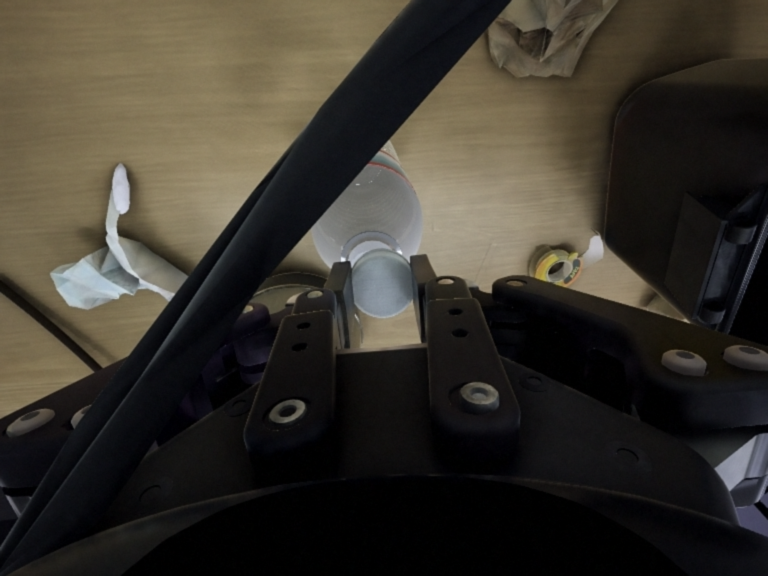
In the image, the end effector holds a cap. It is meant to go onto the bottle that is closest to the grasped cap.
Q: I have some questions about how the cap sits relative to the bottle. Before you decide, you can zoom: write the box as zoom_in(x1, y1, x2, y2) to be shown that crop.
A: zoom_in(330, 220, 440, 330)
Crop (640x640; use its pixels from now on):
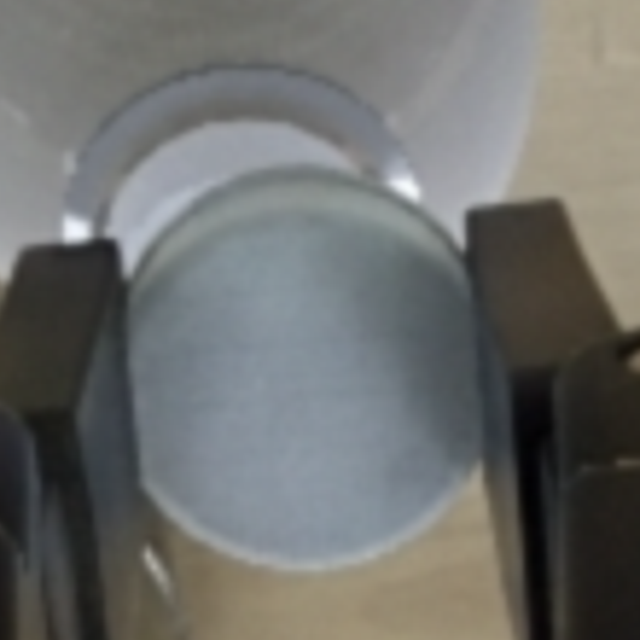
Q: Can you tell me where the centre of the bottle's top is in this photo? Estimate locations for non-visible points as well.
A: (252, 303)
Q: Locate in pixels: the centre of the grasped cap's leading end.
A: (303, 347)
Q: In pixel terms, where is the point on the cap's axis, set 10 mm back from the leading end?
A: (304, 391)
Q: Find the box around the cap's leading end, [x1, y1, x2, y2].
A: [115, 163, 490, 520]
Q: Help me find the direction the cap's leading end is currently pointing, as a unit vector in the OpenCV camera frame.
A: [-0.02, -0.34, 0.94]
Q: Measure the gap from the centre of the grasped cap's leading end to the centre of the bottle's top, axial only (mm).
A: 5.3
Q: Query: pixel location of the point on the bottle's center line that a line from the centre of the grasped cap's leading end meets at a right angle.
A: (256, 340)
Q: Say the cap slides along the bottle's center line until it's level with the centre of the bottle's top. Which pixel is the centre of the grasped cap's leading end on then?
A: (297, 309)
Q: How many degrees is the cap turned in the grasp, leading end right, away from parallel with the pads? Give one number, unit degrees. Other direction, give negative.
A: 0
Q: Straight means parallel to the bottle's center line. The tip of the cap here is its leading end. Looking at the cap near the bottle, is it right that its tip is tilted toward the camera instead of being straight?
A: No
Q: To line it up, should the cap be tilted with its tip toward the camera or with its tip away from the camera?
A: Tilt it 15° with its tip toward the camera.
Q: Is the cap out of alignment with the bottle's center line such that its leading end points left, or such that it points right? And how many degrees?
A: 2° right
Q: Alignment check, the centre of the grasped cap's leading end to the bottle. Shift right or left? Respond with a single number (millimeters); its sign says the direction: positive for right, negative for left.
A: -3.4
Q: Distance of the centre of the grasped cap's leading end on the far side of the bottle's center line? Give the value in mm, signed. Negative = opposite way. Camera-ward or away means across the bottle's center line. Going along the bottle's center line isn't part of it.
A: 1.2
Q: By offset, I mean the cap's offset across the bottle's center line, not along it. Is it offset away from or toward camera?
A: Away
